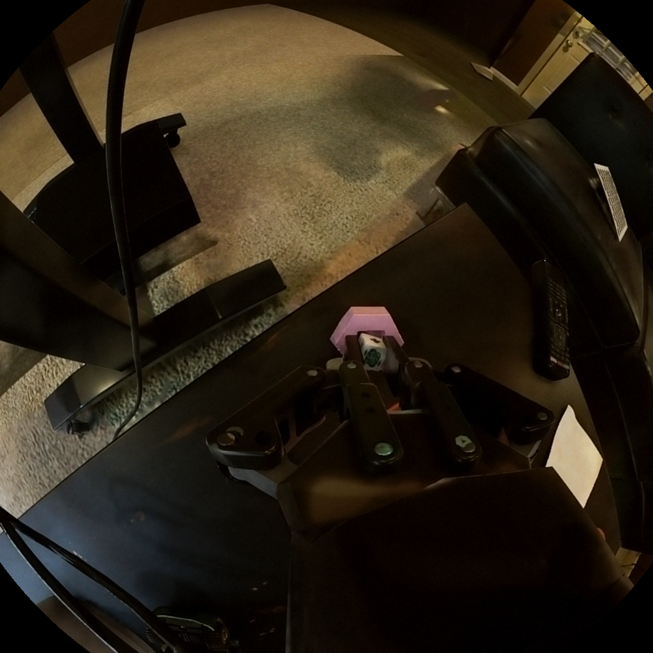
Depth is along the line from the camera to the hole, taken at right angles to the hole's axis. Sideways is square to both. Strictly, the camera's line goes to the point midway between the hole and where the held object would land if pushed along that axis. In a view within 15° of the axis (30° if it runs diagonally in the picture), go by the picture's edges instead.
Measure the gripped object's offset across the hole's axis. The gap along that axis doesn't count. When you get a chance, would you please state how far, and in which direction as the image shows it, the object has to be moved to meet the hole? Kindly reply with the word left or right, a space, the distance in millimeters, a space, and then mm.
right 2 mm
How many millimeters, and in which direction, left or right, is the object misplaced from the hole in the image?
2 mm, left
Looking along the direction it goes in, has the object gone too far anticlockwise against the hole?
No
